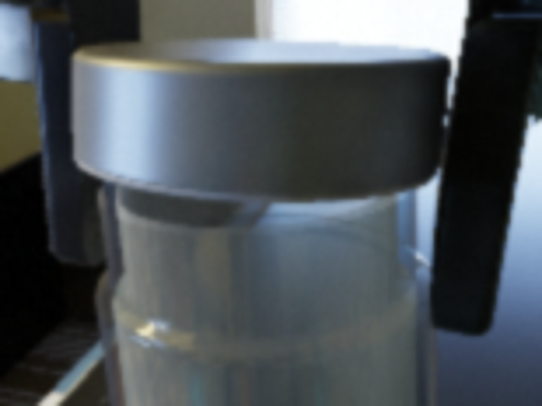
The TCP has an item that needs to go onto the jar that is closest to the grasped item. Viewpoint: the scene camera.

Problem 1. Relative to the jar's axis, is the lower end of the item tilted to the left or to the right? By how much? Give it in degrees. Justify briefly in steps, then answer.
Lower end at (248, 158)
10 mm back along its center line: (252, 79)
If it were straight, that would be at (242, 80)
The difference has a component of 9.9 px to the right
At about 8.24 px/mm, that's 9.9 / 8.24 = 1.2 mm
Its rear end leans asin(1.2 / 10) = 7° that way, so its lower end points to the left
=> 7° left
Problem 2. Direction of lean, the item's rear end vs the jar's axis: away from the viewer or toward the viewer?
away
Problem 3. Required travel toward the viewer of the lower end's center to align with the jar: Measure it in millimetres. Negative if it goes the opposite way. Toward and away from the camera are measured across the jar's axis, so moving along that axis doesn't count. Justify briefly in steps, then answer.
Lower end at (248, 158), jar at (255, 264)
Gap along the axis ≈ 14.6 mm
Pushed straight on, it lands at (255, 263)
Its miss has a component of 0.9 px away from the viewer
Scale that way ≈ 3.01 px/mm
Offset = 0.9 / 3.01 = 0.3 mm
=> 0.3
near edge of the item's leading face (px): (253, 203)
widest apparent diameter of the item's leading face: 365 px
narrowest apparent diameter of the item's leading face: 73 px
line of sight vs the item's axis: 79°
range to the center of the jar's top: 10.4 cm
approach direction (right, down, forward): [0.13, 0.94, 0.31]
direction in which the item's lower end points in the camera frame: [0.00, 0.97, 0.26]
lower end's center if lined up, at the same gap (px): (248, 159)
